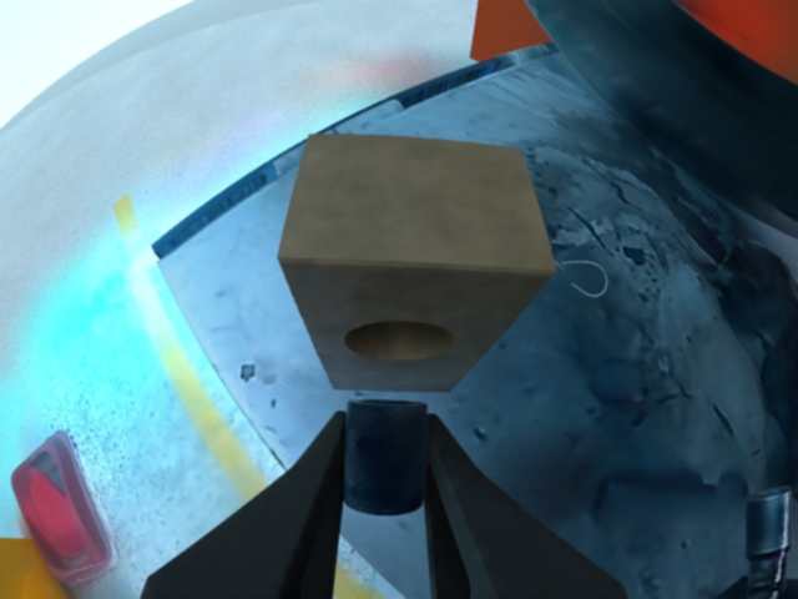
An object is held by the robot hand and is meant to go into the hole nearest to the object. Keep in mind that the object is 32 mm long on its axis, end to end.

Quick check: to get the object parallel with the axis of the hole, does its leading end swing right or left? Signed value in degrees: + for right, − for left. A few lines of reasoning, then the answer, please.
Leading end at (387, 402)
30 mm back along its center line: (383, 497)
If it were straight, that would be at (385, 503)
The difference has a component of 2.9 px left
At about 3.43 px/mm, that's 2.9 / 3.43 = 0.8 mm
Its back end leans asin(0.8 / 30) = 2° that way, so its leading end points right
Final answer: -2

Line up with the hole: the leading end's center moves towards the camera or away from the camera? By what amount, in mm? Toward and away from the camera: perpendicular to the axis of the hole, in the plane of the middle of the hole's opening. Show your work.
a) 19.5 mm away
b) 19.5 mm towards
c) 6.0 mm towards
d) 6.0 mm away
Leading end at (387, 402), hole at (400, 343)
Gap along the axis ≈ 11.5 mm
Pushed straight in, it lands at (387, 365)
Its miss has a component of 21.7 px away from the camera
Scale that way ≈ 1.11 px/mm
Offset = 21.7 / 1.11 = 19.5 mm
Final answer: b

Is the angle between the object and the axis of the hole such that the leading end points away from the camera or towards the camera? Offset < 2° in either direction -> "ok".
Towards

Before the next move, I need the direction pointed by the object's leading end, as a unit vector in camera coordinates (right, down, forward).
[0.04, -0.98, 0.21]

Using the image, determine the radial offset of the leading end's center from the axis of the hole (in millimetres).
19.8 mm
